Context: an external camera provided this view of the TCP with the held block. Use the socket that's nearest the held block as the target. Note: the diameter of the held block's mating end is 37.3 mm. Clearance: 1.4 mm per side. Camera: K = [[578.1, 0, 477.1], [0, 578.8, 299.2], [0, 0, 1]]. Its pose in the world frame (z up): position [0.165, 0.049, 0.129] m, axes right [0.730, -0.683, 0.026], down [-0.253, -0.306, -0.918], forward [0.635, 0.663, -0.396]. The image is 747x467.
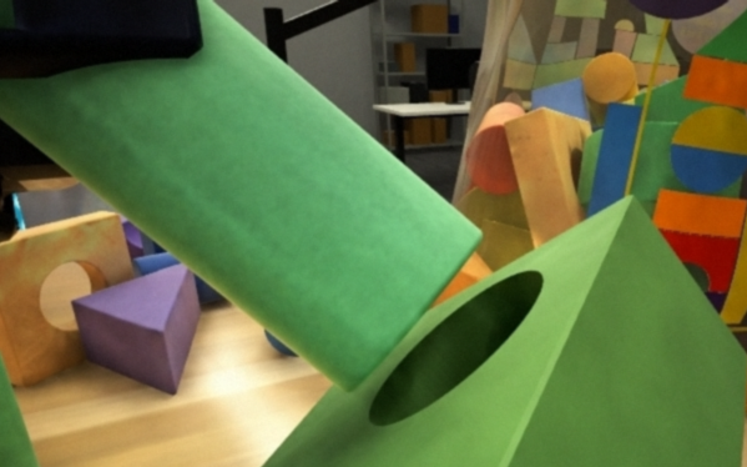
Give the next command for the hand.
Tilt the held block's tail end 9° right and 7° to the near side, pivoting on its leading end. Shift the held block 1 mm right and 1 mm to the near side. Then push it straight in.
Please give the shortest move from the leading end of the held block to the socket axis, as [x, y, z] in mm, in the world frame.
[0.6, -1.2, 1.1]
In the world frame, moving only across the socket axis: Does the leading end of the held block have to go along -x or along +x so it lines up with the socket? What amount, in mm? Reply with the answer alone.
+x, 1 mm
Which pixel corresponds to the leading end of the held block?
[418, 313]
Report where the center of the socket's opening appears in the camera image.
[453, 343]
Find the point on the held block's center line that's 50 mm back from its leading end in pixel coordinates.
[192, 123]
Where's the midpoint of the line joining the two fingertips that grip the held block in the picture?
[210, 65]
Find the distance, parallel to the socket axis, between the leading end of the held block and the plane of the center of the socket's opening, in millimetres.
8 mm
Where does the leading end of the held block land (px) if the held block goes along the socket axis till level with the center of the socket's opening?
[447, 346]
